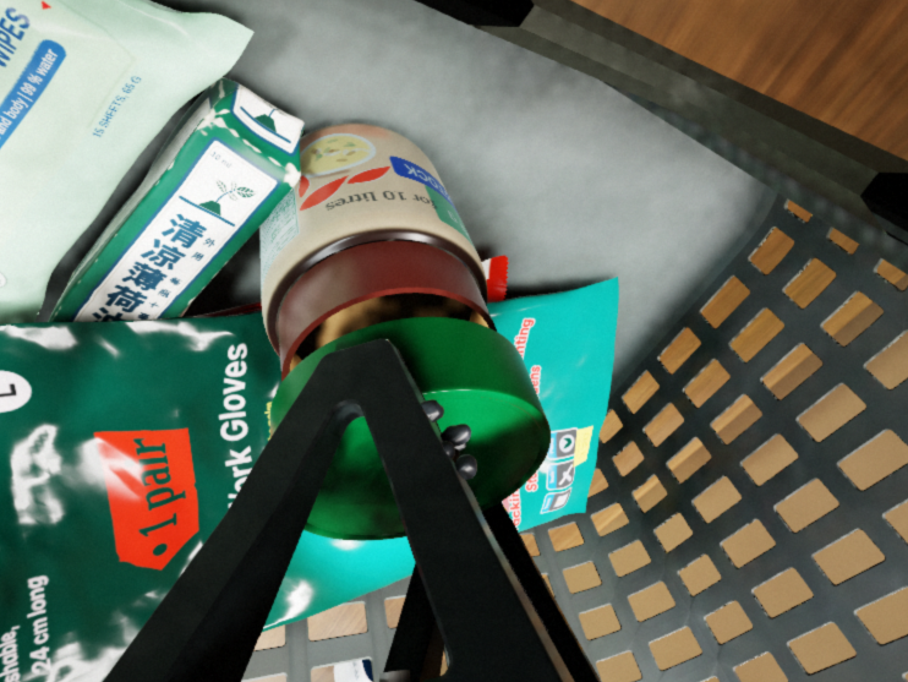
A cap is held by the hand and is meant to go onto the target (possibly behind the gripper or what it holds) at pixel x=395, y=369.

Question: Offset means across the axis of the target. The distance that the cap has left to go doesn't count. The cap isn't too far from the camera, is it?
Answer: Yes, it is.
